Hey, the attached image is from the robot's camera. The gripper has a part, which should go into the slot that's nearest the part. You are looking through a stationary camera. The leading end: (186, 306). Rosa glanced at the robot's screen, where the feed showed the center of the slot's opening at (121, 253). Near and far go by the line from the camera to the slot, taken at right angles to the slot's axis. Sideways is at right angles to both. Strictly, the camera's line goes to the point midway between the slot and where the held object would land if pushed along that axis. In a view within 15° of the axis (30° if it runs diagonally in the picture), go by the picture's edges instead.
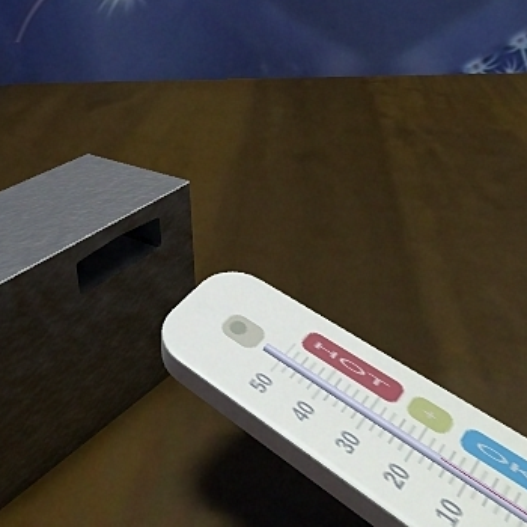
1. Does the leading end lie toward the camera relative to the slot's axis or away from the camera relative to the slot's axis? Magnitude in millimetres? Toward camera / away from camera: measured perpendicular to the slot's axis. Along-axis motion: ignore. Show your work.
Leading end at (186, 306), slot at (121, 253)
Gap along the axis ≈ 28.8 mm
Pushed straight in, it lands at (101, 270)
Its miss has a component of 11.9 px toward the camera
Scale that way ≈ 2.43 px/mm
Offset = 11.9 / 2.43 = 4.9 mm
Final answer: Toward, 4.9 mm
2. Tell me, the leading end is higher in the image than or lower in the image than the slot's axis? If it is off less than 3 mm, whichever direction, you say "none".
Lower
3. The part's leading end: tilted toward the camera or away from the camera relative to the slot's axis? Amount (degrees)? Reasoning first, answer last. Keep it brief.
If it were straight, the part would be seen about 56° from end-on
It's seen about 67° from end-on
Its back end leans 67 - 56 = 11° away from the camera, so its leading end points toward the camera
Final answer: Toward, 11°
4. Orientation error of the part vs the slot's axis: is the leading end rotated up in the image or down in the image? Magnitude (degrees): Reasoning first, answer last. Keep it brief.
Leading end at (186, 306)
50 mm back along its center line: (381, 435)
If it were straight, that would be at (389, 391)
The difference has a component of 46.3 px down in the image
At about 5.21 px/mm, that's 46.3 / 5.21 = 8.9 mm
Its back end leans asin(8.9 / 50) = 10° that way, so its leading end points up in the image
Final answer: Up, 10°
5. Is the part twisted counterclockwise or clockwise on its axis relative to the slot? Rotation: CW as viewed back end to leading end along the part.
Counterclockwise
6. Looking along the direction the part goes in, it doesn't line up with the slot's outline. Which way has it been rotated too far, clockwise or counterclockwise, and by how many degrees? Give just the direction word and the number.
counterclockwise 11
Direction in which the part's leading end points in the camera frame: [-0.74, -0.41, 0.54]
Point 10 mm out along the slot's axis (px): (148, 263)
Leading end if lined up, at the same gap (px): (206, 285)
